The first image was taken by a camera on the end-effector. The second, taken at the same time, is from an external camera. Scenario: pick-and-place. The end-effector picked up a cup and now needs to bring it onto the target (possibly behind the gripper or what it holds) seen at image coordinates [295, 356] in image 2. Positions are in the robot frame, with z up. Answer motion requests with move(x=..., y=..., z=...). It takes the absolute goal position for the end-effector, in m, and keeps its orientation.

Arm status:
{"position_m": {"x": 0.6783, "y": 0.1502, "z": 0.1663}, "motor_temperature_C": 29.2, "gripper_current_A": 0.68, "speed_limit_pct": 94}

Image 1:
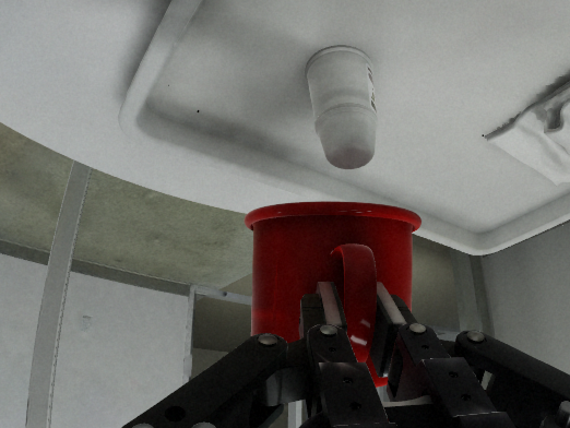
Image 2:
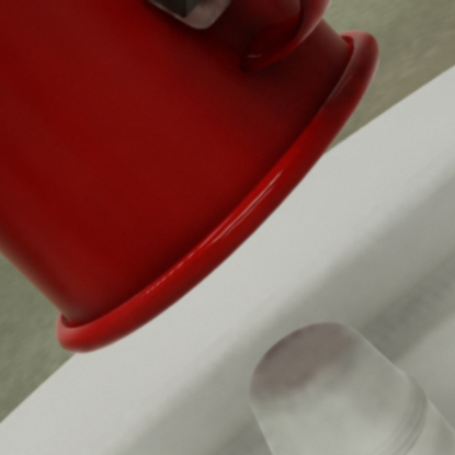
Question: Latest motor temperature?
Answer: 29.2 C
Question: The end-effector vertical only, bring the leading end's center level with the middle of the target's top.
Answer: move(x=0.6783, y=0.1502, z=0.1311)
